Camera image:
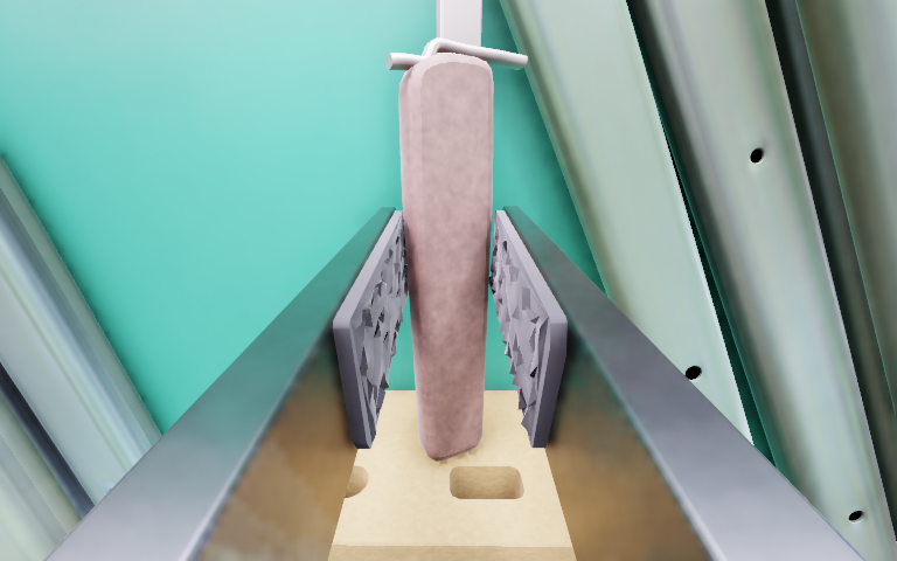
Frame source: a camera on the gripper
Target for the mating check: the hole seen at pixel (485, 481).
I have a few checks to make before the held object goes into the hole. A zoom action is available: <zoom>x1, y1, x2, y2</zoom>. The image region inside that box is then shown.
<zoom>270, 201, 630, 561</zoom>
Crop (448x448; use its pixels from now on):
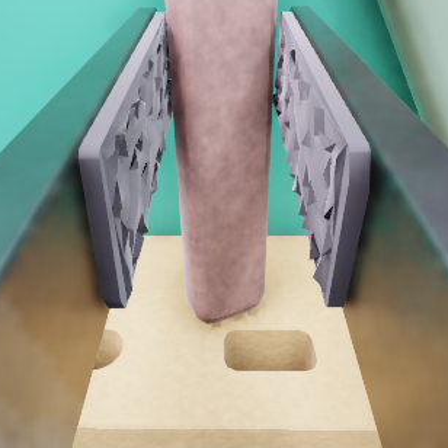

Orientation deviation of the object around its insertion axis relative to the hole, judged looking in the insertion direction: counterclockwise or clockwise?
counterclockwise

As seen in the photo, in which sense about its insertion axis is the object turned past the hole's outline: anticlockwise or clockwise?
anticlockwise

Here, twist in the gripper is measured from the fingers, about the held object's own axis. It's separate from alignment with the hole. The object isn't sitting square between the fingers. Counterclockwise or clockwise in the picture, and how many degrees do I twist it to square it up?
Clockwise, 25°

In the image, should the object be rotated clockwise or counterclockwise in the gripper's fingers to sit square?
clockwise

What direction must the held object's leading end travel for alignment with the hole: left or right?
Right

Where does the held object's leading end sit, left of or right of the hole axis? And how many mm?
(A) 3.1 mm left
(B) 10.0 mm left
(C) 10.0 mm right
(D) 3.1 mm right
B
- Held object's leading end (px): (225, 307)
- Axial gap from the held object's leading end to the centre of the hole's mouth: 0.3 mm
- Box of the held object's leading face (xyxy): [189, 286, 262, 331]
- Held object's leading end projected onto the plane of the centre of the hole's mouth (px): (225, 308)
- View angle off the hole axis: 45 degrees
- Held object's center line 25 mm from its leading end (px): (225, 215)
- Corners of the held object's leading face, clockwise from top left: (189, 304), (245, 286), (262, 309), (203, 331)

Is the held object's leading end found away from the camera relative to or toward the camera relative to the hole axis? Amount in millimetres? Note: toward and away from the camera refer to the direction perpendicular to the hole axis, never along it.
11.5 mm away
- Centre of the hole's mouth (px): (269, 349)
